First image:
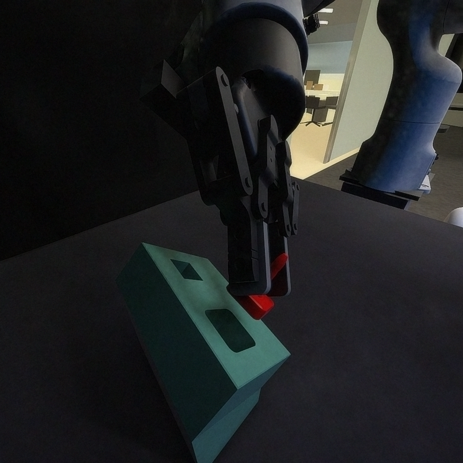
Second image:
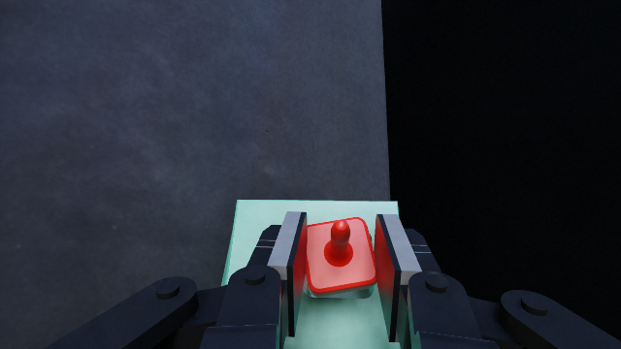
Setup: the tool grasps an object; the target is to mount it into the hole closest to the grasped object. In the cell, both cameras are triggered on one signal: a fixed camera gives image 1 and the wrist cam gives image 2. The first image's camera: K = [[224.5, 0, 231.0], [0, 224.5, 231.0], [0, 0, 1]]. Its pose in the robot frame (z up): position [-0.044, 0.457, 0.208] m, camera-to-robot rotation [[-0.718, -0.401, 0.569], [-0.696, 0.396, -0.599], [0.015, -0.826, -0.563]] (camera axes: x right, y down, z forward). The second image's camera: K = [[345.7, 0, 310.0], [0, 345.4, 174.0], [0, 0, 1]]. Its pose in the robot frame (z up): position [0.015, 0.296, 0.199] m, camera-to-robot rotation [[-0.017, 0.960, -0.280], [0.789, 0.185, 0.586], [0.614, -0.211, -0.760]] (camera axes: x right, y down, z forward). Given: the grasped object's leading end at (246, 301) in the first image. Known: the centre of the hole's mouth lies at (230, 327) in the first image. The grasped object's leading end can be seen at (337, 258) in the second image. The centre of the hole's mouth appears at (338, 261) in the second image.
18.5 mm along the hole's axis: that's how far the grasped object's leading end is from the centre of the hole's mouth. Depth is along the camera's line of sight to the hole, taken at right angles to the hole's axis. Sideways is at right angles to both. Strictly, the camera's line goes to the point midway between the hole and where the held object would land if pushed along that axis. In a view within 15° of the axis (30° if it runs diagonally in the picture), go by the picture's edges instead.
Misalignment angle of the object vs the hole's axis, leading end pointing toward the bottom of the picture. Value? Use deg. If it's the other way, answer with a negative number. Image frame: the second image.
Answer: 1.2
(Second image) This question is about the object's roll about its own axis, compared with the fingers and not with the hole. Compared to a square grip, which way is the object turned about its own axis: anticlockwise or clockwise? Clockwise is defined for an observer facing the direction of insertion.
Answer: Anticlockwise
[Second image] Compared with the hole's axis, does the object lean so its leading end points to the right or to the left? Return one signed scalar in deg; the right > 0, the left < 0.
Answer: -0.8
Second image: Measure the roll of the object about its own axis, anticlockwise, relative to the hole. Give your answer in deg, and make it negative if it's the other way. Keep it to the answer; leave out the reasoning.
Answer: 11.2
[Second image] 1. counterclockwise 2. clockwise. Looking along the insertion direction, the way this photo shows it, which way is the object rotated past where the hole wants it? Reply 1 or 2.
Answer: 1
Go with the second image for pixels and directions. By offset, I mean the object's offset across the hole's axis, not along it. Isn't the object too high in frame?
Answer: No
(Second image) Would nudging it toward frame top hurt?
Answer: No
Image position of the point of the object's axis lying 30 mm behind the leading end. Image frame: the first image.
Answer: (279, 263)
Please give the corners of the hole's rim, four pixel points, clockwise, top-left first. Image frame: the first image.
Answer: (202, 310), (228, 308), (257, 344), (233, 354)
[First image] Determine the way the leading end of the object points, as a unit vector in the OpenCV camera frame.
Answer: [-0.61, 0.78, 0.16]
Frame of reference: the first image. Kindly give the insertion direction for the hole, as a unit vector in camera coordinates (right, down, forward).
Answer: [-0.60, 0.79, 0.14]
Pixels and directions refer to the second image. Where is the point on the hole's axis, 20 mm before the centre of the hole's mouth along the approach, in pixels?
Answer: (339, 249)
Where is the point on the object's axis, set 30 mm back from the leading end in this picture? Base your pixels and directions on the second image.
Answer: (340, 231)
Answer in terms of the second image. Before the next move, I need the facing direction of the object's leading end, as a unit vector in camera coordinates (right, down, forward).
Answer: [0.04, 0.48, 0.88]
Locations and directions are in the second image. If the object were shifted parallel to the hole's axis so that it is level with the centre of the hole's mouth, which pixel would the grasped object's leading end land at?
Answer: (337, 269)
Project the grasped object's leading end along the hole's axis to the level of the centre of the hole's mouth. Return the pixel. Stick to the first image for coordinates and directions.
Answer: (228, 323)
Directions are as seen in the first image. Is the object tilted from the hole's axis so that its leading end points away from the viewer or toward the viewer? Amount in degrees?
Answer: Away, 1.1°
